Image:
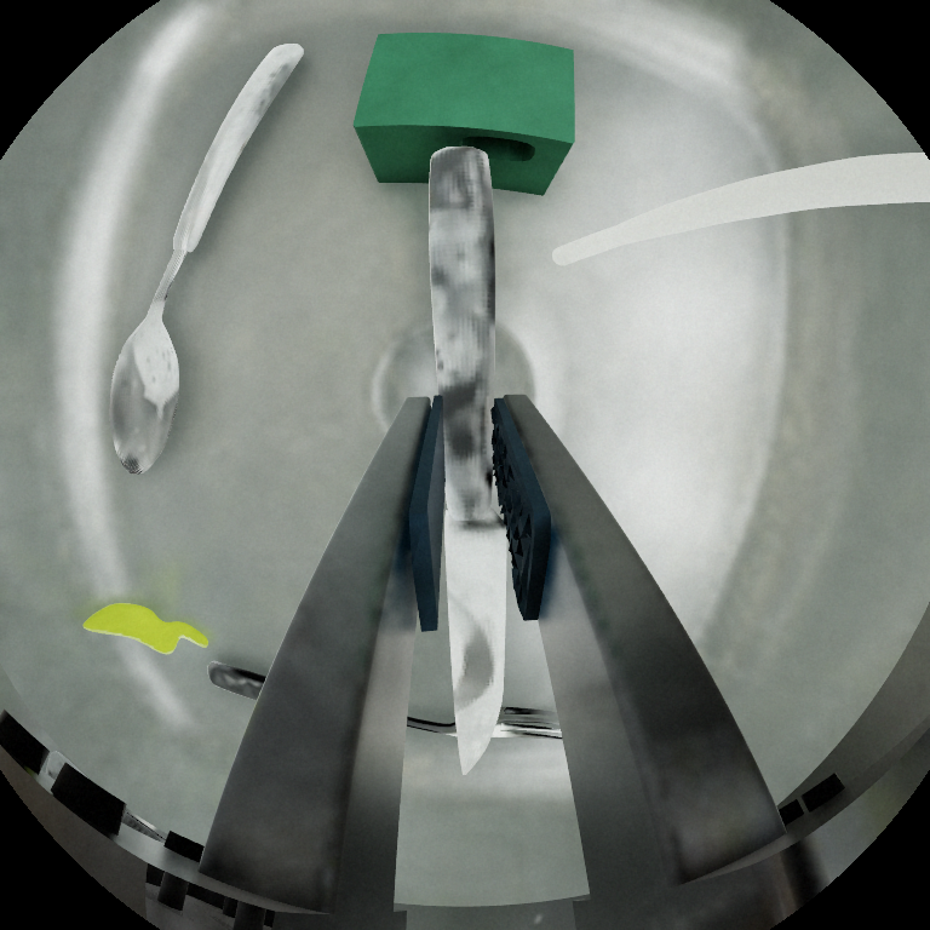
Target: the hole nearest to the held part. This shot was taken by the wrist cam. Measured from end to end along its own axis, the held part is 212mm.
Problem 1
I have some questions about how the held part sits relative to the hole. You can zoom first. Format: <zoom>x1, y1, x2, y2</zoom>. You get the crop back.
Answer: <zoom>310, 90, 560, 340</zoom>
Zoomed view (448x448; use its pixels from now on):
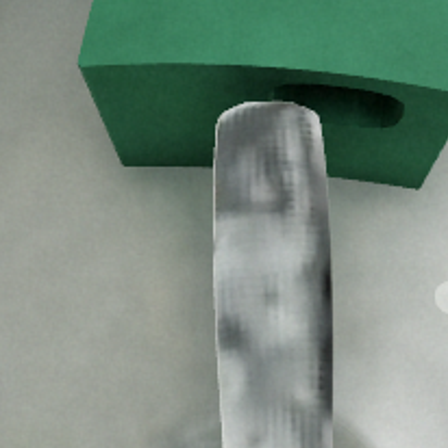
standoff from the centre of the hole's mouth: 3 mm
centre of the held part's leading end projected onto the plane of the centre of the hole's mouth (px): (270, 93)

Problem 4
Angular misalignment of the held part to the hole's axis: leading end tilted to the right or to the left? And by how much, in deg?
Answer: 6° left

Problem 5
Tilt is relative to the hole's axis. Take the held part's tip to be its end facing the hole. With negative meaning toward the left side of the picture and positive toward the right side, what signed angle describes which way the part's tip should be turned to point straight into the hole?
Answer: +6°

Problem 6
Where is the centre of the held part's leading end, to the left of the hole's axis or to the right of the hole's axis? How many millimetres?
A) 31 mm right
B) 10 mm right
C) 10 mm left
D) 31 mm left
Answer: C

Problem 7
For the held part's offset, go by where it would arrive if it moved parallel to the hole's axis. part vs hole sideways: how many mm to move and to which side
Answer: 10 mm, right

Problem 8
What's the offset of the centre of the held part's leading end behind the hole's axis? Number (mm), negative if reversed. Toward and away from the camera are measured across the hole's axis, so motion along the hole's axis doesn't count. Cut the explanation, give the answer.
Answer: -2

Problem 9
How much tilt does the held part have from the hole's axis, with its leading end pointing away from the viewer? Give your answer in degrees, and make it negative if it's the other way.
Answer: 4

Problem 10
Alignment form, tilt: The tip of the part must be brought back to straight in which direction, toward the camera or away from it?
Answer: The tip must be brought back 4° toward the camera.
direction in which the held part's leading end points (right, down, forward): [-0.02, -0.98, -0.19]
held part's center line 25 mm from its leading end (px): (271, 242)
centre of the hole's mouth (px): (336, 106)
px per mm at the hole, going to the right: 6.5
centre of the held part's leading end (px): (268, 108)
